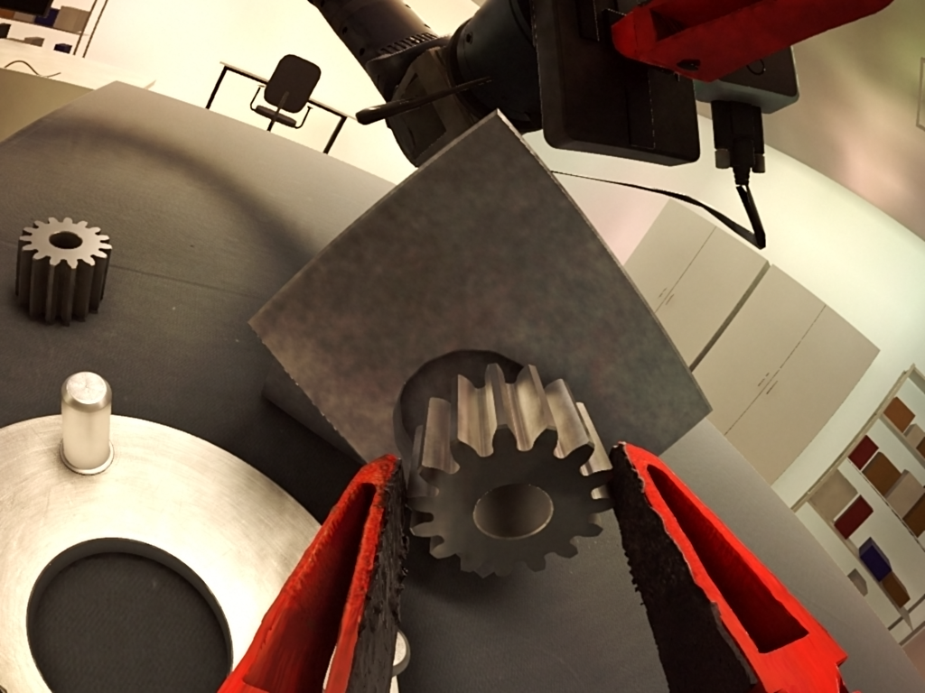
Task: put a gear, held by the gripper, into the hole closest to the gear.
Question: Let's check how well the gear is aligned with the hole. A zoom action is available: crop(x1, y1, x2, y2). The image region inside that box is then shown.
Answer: crop(270, 250, 650, 630)
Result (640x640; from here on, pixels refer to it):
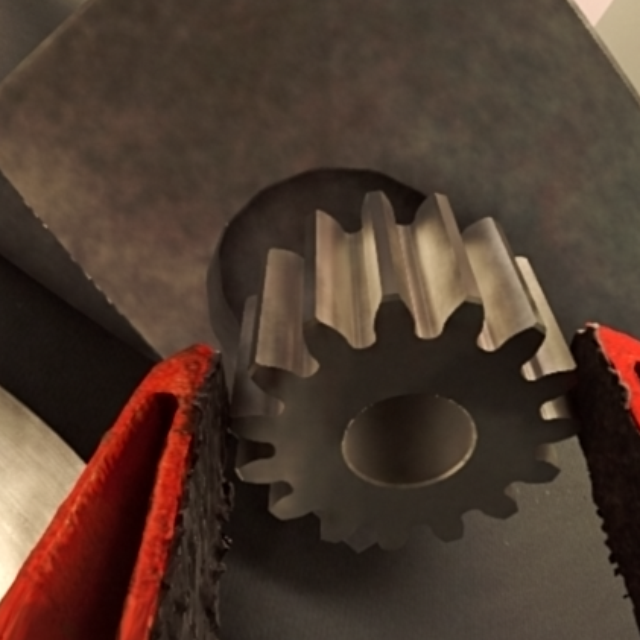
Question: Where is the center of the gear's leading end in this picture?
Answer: (392, 320)
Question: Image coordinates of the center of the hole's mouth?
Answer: (338, 297)
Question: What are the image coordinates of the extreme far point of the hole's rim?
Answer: (355, 412)
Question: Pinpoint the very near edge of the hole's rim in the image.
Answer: (319, 167)
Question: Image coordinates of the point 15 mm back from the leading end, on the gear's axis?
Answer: (401, 387)
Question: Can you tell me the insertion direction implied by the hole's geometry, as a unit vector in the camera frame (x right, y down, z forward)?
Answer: [0.00, -0.18, 0.98]
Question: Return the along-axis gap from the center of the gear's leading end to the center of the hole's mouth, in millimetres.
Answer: 13.2
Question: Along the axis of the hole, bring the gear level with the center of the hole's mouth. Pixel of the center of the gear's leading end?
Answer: (385, 289)
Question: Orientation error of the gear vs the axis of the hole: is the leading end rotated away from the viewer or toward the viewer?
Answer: Toward
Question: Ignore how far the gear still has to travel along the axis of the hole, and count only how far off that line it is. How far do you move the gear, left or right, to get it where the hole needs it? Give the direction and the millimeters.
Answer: 7.6 mm left
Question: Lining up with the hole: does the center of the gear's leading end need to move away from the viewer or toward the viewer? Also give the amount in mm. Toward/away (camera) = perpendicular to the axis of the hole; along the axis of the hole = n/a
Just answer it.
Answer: 0.3 mm away
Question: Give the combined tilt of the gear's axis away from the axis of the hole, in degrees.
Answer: 13
